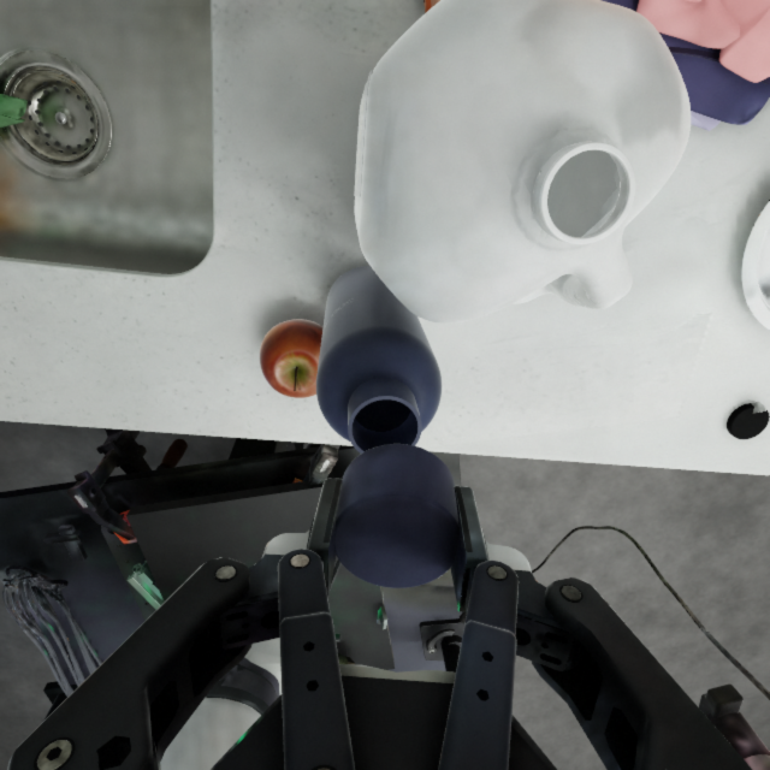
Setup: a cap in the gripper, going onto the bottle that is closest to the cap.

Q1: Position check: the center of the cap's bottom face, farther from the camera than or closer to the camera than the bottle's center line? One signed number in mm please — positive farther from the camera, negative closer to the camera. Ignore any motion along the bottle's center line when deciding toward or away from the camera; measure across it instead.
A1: -9
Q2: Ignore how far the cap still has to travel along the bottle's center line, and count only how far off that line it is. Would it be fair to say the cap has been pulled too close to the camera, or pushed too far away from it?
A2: pulled
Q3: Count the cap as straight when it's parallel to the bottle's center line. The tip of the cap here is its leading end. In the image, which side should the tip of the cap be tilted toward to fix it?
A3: Left
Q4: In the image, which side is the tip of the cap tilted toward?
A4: Right
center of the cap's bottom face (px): (397, 489)
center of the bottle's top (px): (385, 429)
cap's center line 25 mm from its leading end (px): (396, 539)
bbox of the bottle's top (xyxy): [348, 396, 421, 460]
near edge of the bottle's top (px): (380, 395)
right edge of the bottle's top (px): (422, 423)
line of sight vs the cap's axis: 40°
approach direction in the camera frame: [-0.07, -0.42, 0.90]
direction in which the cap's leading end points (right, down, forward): [0.04, -0.47, 0.88]
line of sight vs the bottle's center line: 30°
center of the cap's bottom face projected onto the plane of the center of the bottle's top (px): (386, 412)
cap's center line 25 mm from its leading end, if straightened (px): (405, 536)
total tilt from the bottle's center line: 7°
